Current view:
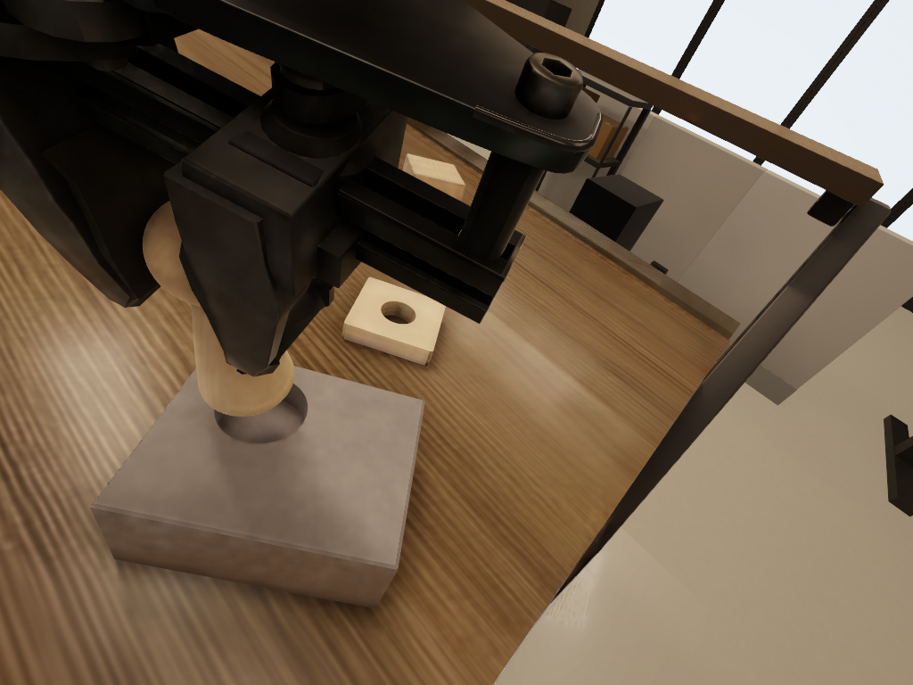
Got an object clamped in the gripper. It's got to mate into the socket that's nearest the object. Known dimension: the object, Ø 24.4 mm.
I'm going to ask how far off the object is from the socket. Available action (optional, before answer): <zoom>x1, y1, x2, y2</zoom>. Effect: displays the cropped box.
<zoom>130, 280, 330, 480</zoom>
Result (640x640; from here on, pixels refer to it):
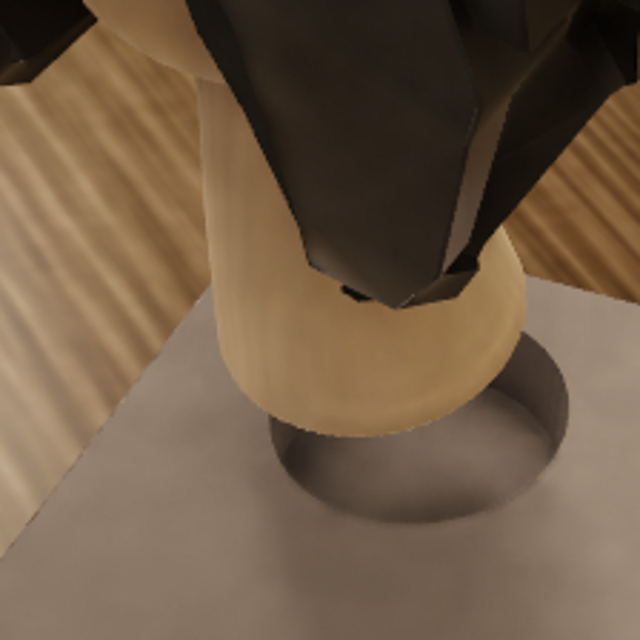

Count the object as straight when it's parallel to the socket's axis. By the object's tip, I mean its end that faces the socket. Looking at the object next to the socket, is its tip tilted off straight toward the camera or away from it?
Its tip is tilted off away from the camera.

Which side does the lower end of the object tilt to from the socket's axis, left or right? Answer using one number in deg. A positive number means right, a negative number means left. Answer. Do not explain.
+7

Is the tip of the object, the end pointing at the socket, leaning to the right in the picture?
Yes

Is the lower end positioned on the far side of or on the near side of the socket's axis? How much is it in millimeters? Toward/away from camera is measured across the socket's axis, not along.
Near side, 1.7 mm

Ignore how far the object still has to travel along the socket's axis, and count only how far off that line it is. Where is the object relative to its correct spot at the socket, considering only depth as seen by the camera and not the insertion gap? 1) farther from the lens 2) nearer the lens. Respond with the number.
2

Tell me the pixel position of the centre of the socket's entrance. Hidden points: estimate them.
(425, 407)

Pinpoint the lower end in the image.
(378, 307)

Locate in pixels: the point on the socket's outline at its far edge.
(427, 304)

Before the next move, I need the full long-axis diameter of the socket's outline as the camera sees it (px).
300 px

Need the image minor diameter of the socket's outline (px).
217 px

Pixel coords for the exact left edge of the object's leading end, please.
(218, 316)

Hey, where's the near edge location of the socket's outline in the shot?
(424, 523)

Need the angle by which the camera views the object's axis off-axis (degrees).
28 degrees

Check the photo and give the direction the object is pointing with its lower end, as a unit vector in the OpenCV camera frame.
[-0.26, 0.52, 0.81]

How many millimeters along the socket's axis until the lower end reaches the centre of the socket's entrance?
16.6 mm

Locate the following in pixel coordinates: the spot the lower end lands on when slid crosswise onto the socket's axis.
(430, 292)

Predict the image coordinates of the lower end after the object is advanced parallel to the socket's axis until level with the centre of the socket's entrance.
(376, 423)
